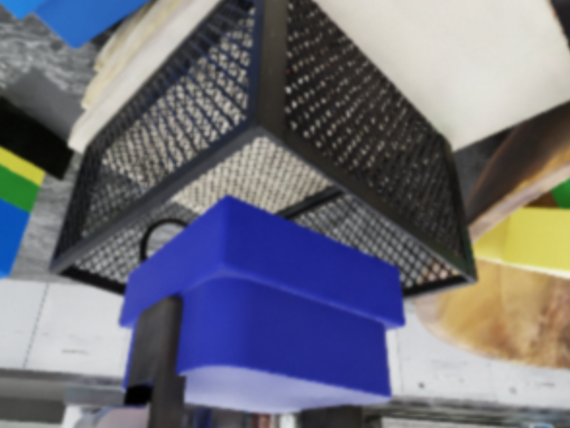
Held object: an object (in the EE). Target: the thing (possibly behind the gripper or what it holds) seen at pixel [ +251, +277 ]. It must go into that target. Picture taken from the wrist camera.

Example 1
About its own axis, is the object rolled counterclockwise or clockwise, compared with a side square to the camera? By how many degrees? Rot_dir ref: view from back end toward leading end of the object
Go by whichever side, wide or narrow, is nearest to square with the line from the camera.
clockwise, 35°
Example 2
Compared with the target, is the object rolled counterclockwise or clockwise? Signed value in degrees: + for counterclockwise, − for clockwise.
8
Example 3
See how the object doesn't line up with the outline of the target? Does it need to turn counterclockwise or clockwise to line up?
clockwise
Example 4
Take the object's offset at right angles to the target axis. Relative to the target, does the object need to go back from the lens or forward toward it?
Back from the lens, 6.4 mm.
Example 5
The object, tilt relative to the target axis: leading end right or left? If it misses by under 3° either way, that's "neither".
neither
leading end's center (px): (256, 271)
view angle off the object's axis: 66°
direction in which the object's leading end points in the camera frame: [0.05, -0.88, 0.46]
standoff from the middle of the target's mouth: 0.7 mm
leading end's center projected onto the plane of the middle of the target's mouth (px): (256, 269)
